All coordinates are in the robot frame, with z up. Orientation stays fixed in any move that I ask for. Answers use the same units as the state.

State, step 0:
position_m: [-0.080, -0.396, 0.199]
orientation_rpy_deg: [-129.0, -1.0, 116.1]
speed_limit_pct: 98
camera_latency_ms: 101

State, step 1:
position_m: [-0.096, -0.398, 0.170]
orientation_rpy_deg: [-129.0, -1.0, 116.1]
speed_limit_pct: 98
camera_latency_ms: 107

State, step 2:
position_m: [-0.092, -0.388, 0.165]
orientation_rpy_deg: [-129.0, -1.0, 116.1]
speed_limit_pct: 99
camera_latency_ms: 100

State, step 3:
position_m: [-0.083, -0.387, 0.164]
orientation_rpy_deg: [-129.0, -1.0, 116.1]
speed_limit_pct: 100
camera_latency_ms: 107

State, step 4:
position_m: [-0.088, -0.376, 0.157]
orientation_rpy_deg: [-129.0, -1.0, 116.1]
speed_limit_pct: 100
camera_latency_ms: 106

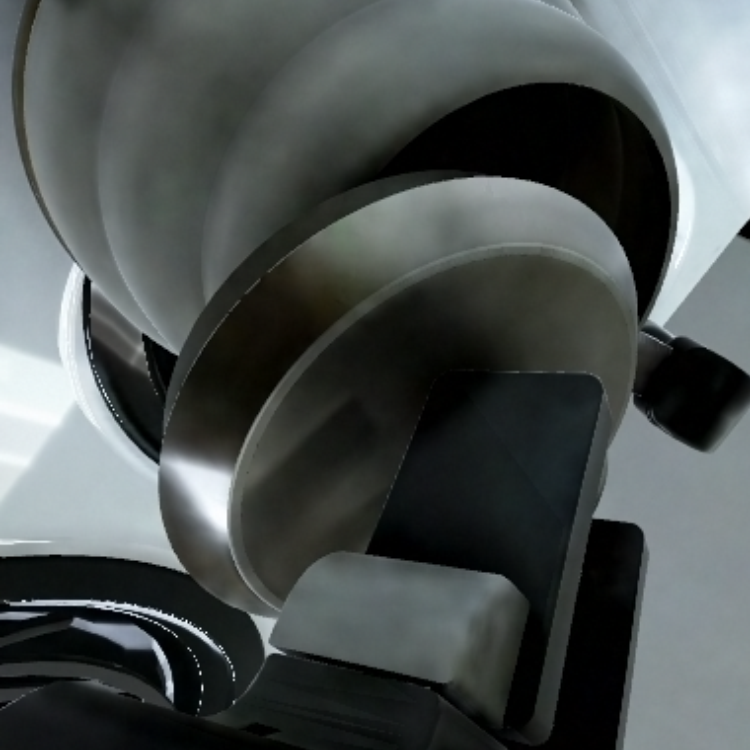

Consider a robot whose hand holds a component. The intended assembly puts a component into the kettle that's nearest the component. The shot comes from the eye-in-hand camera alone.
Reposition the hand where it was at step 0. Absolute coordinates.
[-0.080, -0.396, 0.199]

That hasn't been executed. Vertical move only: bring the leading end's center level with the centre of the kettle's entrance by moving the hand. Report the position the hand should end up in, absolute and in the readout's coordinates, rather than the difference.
[-0.088, -0.376, 0.151]
